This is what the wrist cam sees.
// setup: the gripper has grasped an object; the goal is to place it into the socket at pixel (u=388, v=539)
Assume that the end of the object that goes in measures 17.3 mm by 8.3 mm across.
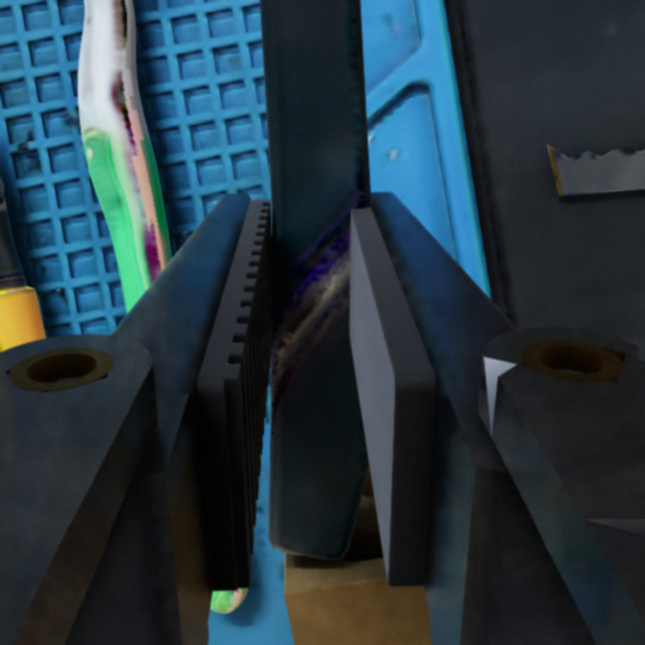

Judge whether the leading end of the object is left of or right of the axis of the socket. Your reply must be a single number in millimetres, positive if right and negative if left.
-13.3
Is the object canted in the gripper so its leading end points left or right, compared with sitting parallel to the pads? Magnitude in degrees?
0.5° right
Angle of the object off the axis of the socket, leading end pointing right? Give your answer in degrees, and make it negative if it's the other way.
-7.6
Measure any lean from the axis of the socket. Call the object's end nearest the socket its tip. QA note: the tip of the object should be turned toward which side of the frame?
Right
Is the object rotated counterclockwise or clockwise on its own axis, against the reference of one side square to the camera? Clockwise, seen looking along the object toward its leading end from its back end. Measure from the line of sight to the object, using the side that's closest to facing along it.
Clockwise
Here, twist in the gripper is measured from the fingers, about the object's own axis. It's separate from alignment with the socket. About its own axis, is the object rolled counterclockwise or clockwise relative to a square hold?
Clockwise
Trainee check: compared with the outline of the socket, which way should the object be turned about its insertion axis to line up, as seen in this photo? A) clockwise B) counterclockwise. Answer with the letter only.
B
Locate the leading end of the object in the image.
[317, 549]
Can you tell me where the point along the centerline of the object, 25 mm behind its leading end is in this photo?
[314, 429]
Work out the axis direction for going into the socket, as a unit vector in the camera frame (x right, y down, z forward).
[0.15, 0.92, 0.36]
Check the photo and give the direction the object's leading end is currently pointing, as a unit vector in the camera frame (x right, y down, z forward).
[0.01, 0.94, 0.35]
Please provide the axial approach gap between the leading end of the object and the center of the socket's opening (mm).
2.6
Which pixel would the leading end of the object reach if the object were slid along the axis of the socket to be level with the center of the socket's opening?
[319, 561]
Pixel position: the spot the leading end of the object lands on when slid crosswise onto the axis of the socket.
[386, 527]
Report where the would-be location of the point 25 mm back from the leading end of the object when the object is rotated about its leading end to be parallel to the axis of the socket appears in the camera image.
[295, 431]
